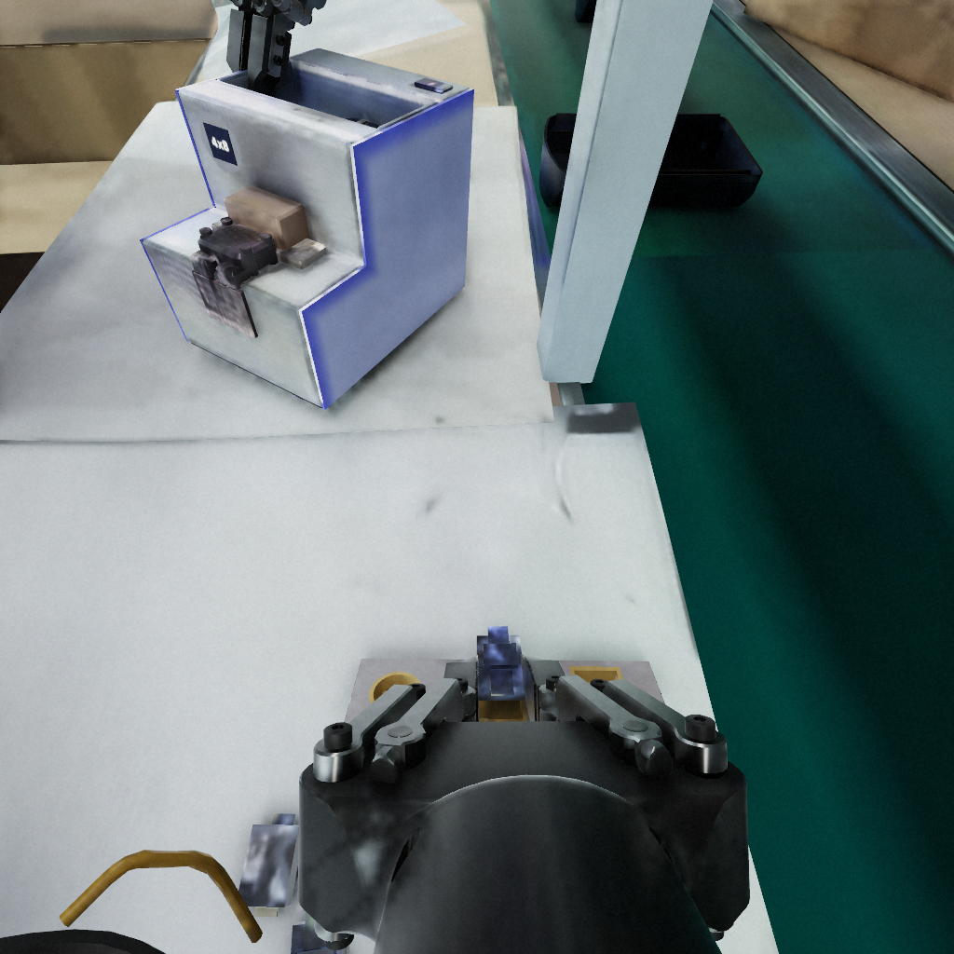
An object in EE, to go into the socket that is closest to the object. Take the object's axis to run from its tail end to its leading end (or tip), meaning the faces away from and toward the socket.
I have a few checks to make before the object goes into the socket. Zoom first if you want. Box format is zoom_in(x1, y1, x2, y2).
zoom_in(440, 620, 560, 740)
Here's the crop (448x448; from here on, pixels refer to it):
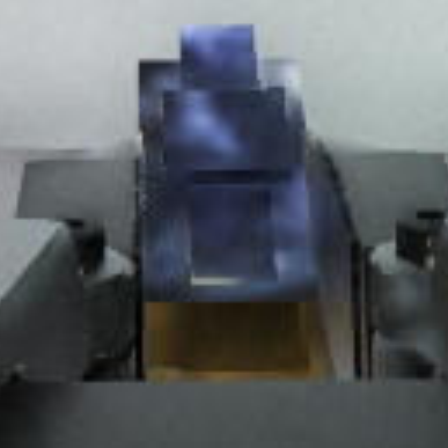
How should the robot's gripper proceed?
Swing the object's tail end 6° away from the camera, pivoting on its leading end. Shift the object 2 mm away from the camera. Then guide it straight in.
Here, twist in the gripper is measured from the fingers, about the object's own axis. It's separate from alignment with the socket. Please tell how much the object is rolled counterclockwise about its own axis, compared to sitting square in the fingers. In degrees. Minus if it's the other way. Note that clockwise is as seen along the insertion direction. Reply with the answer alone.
1
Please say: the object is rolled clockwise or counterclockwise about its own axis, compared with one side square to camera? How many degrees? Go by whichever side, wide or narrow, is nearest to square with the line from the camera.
Counterclockwise, 6°
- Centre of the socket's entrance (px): [218, 273]
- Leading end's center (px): [221, 200]
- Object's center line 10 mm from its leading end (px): [224, 143]
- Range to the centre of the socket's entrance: 24.9 cm
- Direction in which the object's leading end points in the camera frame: [-0.01, 0.85, 0.53]
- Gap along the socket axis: 14 mm
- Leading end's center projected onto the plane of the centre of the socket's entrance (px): [218, 289]
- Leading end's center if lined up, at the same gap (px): [221, 185]
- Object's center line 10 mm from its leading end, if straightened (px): [224, 135]
